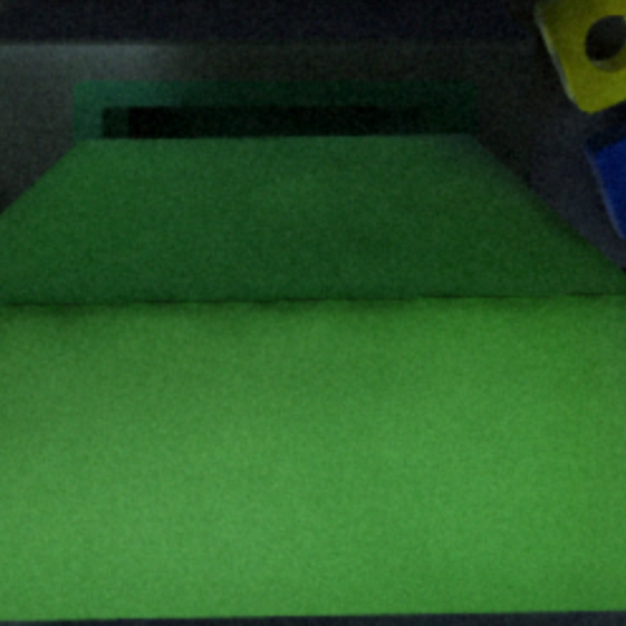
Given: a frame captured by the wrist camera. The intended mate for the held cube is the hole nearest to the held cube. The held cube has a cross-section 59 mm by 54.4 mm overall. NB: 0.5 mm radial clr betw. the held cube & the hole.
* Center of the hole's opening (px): (275, 257)
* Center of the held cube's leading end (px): (277, 323)
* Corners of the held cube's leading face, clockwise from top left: (77, 138), (471, 132), (482, 513), (75, 521)
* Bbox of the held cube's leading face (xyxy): [75, 132, 482, 521]
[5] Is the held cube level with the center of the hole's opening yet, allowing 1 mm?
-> No
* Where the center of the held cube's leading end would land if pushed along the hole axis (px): (275, 237)
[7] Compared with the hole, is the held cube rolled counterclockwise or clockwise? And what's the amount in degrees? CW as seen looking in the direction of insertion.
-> Counterclockwise, 1°
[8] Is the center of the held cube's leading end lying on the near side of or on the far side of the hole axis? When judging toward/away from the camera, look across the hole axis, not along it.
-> Near side
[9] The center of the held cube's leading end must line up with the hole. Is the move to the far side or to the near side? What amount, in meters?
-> Far side, 0.004 m
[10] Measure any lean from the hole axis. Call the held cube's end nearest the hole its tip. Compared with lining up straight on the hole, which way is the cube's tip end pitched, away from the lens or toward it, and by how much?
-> Away from the lens, 11°
